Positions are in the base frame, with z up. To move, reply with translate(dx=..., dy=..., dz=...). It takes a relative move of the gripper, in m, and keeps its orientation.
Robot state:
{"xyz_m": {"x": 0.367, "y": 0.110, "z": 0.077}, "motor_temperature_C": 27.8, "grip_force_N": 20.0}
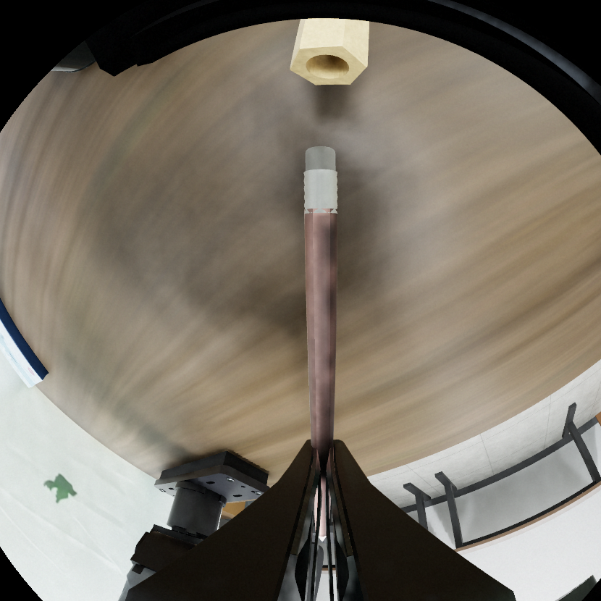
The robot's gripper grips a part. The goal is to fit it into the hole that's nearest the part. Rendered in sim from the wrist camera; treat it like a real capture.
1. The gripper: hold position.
translate(dx=0.000, dy=0.000, dz=0.000)
